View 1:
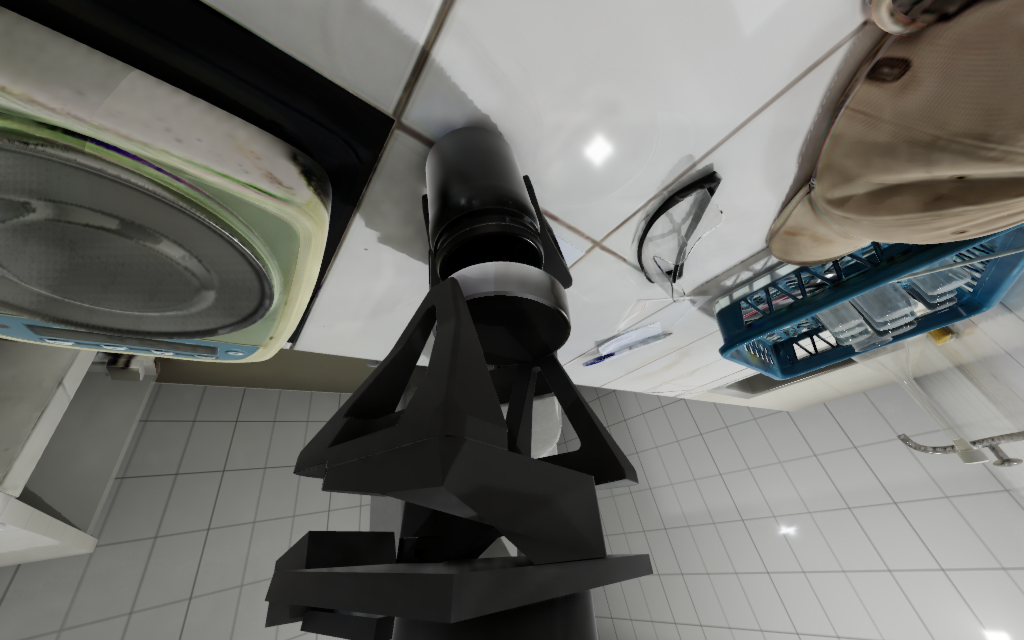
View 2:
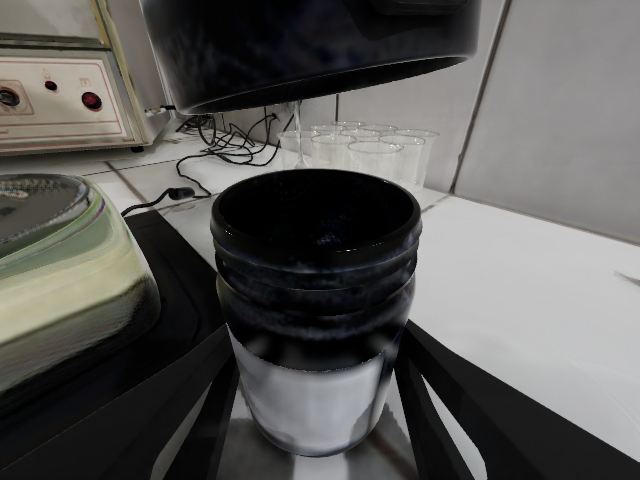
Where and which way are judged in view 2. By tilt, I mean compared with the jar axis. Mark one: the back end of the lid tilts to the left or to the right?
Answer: left
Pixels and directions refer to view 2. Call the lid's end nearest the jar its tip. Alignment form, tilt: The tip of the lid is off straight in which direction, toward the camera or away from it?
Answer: The tip is off straight by 5° toward the camera.
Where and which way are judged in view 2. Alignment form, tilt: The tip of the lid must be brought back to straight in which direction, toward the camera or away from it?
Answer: The tip must be brought back 5° away from the camera.
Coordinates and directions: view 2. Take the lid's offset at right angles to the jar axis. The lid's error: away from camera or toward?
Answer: Away from the camera.
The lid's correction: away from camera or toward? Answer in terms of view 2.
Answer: Toward the camera.
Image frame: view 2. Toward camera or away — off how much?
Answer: 2.4 mm away from the camera.
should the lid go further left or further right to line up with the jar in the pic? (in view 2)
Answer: further left
